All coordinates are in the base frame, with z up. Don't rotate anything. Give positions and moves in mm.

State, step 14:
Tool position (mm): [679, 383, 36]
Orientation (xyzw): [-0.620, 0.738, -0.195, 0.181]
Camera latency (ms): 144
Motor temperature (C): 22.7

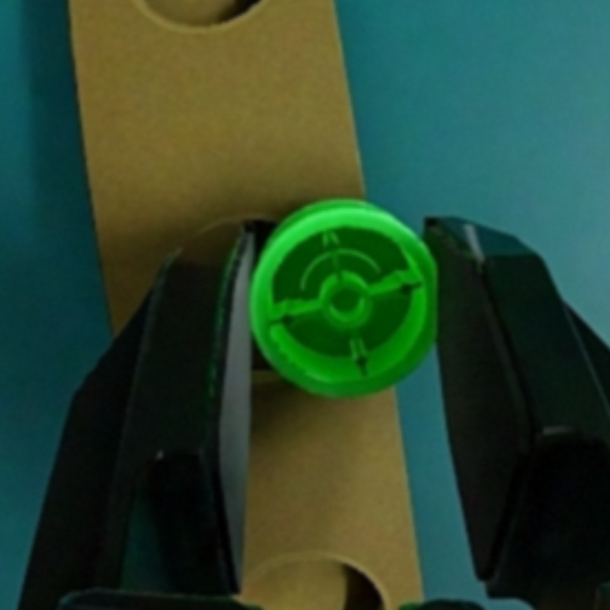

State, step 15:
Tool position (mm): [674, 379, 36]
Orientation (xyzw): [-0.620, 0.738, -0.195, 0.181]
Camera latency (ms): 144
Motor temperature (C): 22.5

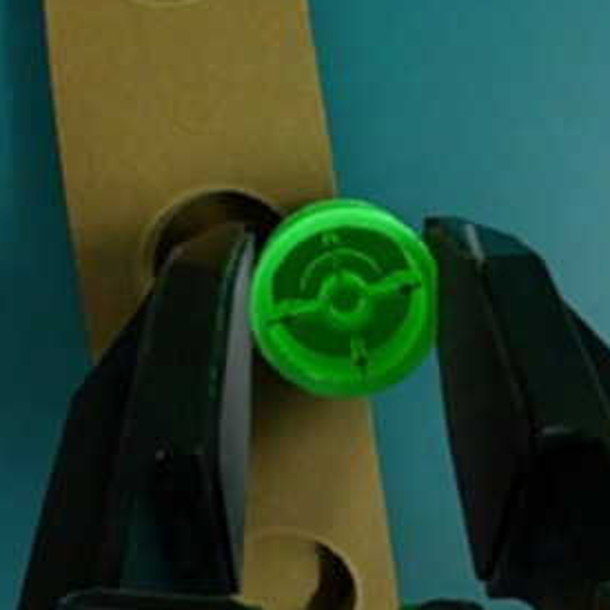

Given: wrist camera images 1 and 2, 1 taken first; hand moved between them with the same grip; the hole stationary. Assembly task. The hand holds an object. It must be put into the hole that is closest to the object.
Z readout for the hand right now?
36 mm

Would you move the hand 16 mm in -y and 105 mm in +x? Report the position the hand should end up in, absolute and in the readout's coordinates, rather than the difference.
[779, 363, 36]

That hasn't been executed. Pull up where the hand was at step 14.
[679, 383, 36]
